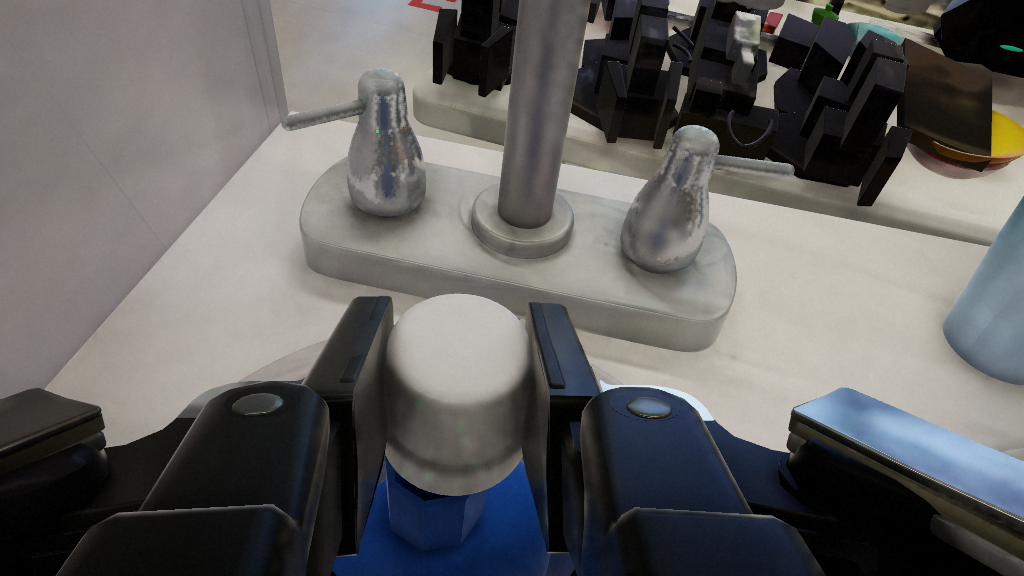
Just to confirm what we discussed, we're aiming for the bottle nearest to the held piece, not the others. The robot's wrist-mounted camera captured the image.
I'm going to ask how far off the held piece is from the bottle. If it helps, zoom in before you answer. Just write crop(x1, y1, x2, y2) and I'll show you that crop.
crop(280, 296, 560, 576)
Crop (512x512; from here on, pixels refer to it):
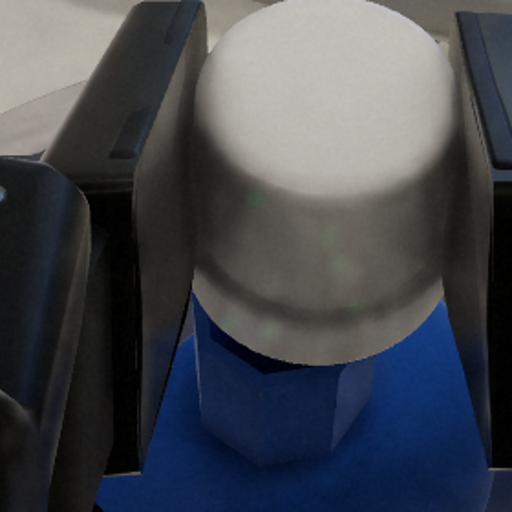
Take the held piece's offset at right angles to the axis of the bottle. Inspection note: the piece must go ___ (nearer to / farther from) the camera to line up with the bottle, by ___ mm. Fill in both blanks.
Farther from, 2.0 mm
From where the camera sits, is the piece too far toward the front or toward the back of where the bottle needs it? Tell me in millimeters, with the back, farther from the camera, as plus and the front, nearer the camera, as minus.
-2.0 mm
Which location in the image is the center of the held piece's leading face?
(320, 239)
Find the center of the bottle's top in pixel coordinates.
(285, 296)
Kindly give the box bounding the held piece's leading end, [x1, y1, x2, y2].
[183, 130, 453, 366]
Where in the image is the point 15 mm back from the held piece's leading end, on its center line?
(326, 145)
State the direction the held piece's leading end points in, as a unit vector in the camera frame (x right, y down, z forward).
[-0.10, 0.69, 0.72]
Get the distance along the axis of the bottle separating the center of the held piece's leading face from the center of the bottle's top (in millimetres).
14.2 mm
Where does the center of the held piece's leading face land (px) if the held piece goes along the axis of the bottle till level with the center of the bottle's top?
(315, 315)
